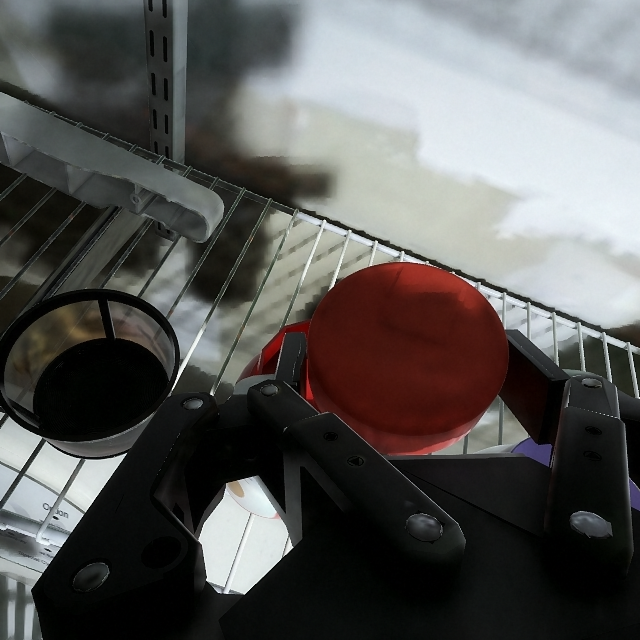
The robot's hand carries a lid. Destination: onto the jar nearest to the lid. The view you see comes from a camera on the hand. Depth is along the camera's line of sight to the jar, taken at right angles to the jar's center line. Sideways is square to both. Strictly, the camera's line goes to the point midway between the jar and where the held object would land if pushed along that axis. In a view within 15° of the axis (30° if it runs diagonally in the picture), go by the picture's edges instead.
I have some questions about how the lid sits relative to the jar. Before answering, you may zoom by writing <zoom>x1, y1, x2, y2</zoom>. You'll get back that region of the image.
<zoom>220, 160, 570, 510</zoom>
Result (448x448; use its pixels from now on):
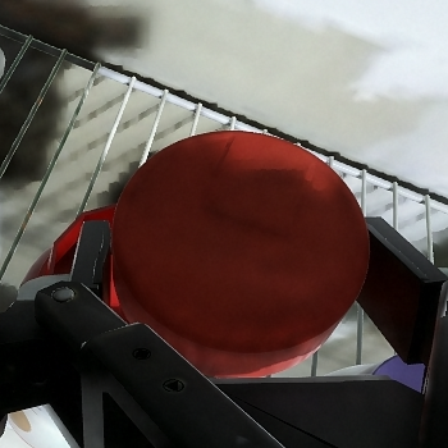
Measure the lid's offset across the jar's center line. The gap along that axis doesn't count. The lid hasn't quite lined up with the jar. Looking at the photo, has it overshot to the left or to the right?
It has overshot to the right.
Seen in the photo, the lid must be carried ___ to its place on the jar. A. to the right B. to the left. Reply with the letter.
B
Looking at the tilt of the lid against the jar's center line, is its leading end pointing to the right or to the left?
Right
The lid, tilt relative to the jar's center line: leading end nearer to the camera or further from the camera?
Further
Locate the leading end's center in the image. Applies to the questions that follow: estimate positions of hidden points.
[228, 265]
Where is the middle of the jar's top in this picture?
[139, 278]
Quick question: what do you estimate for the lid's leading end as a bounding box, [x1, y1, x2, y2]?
[113, 172, 346, 379]
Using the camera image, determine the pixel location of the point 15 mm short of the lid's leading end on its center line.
[235, 240]
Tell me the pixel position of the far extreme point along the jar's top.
[185, 221]
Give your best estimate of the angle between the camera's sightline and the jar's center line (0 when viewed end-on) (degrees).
30
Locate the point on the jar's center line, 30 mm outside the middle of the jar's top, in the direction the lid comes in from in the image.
[168, 232]
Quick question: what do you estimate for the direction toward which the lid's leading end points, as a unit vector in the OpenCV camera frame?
[0.03, 0.52, 0.85]
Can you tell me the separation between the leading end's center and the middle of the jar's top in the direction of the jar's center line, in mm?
27.0
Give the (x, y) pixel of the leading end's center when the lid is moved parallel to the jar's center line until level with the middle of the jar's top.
[194, 303]
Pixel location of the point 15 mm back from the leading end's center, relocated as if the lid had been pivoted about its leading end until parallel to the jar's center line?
[250, 240]
